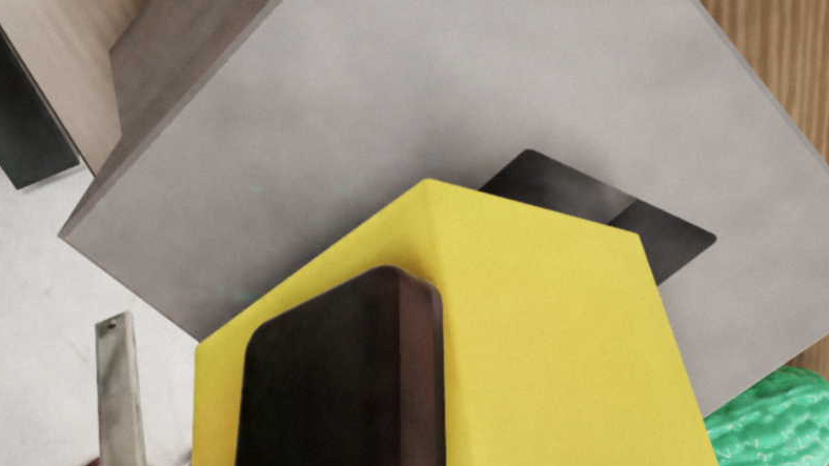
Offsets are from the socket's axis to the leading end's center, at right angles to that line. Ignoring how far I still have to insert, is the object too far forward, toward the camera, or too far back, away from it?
It's too far forward.
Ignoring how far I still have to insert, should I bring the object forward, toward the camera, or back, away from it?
I should bring it back.
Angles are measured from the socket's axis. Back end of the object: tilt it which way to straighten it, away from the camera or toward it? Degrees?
Toward the camera, 24°
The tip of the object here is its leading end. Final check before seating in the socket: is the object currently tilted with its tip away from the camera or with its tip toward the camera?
It is tilted with its tip 24° toward the camera.
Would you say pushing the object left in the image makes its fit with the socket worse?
Yes
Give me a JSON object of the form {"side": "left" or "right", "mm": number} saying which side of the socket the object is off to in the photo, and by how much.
{"side": "left", "mm": 12.8}
